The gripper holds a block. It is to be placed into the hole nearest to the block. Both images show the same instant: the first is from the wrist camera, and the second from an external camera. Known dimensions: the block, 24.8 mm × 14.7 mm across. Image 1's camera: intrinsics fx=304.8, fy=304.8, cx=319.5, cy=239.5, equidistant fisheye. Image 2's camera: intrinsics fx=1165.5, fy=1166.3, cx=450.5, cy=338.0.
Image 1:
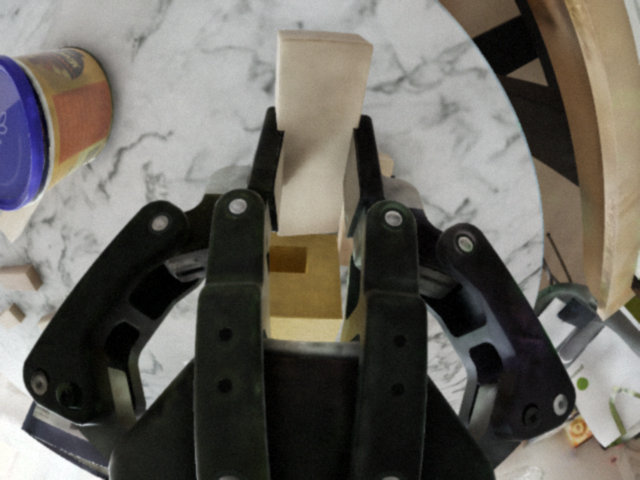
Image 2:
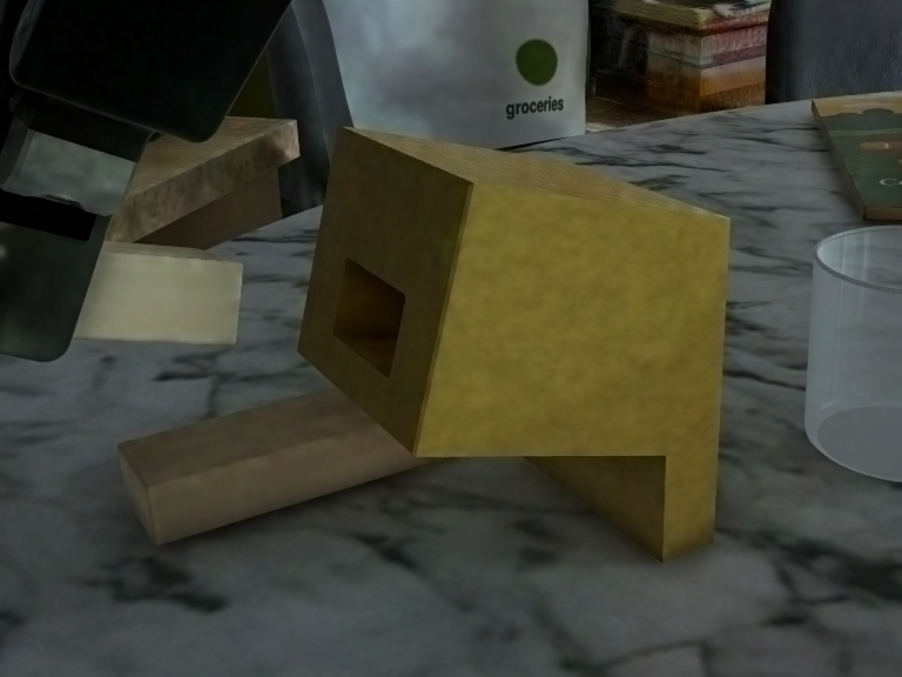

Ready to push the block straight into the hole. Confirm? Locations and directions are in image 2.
Not yet. Twist the block 9.1° clockwise, as seen from its back end. Move the block 1.9 mm down in the image and 10.3 mm toward the camera. Then slide it straight in.

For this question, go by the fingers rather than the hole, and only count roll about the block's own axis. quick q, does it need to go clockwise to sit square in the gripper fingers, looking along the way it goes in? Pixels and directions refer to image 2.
yes

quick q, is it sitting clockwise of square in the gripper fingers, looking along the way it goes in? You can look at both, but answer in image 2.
no
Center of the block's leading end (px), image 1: (305, 222)
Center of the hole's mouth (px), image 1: (281, 258)
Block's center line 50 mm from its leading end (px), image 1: (315, 113)
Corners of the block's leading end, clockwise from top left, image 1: (274, 211), (330, 208), (337, 233), (277, 237)
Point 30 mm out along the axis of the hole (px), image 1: (280, 215)
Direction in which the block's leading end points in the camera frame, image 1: [-0.10, 0.64, 0.76]
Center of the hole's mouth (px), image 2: (367, 315)
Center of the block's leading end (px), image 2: (217, 295)
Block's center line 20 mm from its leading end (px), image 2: (107, 288)
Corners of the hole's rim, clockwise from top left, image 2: (346, 256), (406, 295), (389, 379), (332, 333)
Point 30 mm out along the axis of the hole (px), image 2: (212, 305)
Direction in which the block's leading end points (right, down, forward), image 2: [0.86, 0.04, 0.51]
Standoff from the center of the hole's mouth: 25.5 mm
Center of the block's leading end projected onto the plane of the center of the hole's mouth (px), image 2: (343, 303)
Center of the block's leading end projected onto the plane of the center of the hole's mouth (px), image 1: (302, 258)

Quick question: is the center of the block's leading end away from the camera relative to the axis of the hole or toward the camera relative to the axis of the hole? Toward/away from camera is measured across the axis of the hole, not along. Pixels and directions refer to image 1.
Away

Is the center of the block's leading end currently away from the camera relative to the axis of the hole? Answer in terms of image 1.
Yes

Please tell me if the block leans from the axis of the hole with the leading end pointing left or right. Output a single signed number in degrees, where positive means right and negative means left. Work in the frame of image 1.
-0.4
